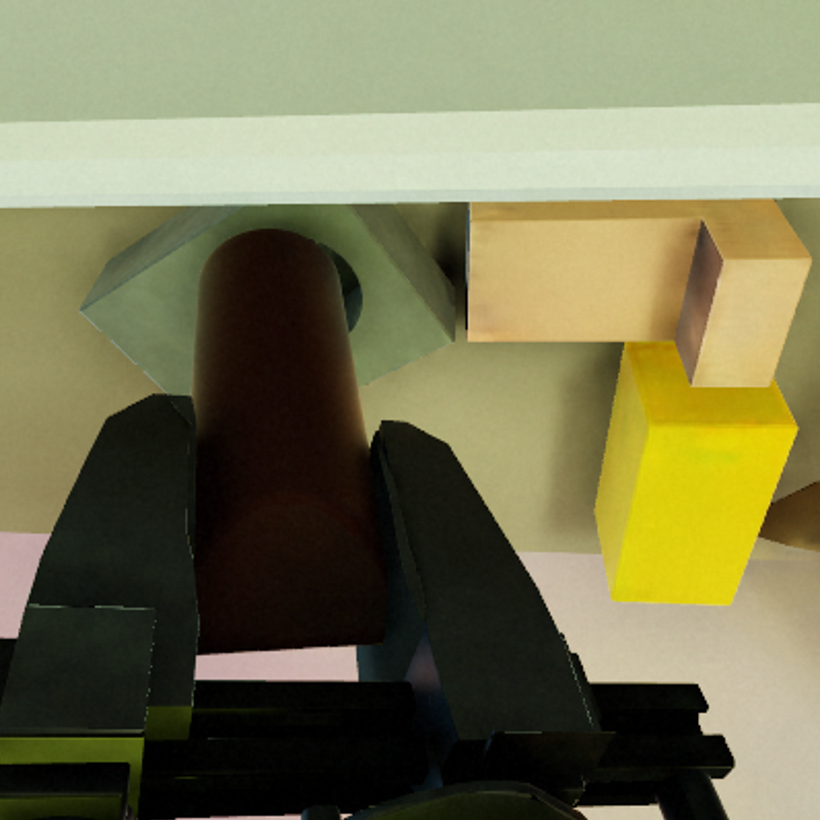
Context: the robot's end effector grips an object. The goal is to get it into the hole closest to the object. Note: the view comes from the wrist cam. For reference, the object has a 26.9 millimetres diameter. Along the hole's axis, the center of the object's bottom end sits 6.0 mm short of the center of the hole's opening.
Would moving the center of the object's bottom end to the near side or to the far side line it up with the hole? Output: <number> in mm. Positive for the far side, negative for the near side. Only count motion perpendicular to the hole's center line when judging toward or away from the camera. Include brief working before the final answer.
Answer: Leading end at (269, 288), hole at (292, 297)
Gap along the axis ≈ 6.0 mm
Pushed straight in, it lands at (274, 271)
Its miss has a component of 19.9 px to the near side
Scale that way ≈ 4.15 px/mm
Offset = 19.9 / 4.15 = 4.8 mm
Final answer: 4.8

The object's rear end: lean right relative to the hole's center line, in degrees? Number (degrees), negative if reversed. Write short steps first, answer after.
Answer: Leading end at (269, 288)
50 mm back along its center line: (280, 485)
If it were straight, that would be at (210, 483)
The difference has a component of 66.9 px right
At about 7.02 px/mm, that's 66.9 / 7.02 = 9.5 mm
Its rear end leans asin(9.5 / 50) = 11° that way, so its leading end points left
Final answer: 11

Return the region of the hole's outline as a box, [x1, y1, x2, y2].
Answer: [222, 235, 362, 352]

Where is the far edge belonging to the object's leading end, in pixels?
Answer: (255, 343)

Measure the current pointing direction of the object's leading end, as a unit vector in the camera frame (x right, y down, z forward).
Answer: [-0.11, -0.64, 0.76]
